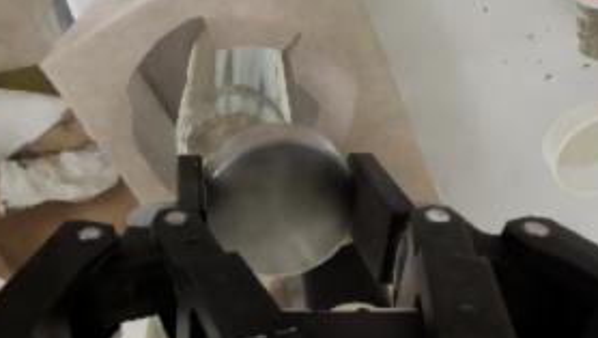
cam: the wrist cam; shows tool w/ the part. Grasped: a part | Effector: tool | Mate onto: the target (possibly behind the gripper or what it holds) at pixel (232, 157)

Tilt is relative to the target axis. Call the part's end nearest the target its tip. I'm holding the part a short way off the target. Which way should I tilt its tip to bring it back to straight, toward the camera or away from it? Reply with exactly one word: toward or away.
toward
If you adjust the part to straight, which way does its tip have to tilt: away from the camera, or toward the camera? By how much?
Toward the camera, 8 degrees
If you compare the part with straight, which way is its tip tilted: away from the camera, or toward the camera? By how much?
Away from the camera, 8 degrees
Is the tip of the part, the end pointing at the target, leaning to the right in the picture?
No
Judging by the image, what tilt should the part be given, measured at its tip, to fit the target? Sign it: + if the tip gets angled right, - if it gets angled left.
7°
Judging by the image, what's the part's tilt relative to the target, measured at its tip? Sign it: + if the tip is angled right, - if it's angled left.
-7°
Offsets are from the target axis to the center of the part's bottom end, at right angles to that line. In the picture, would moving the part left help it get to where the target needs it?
Yes
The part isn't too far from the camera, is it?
No, it isn't.
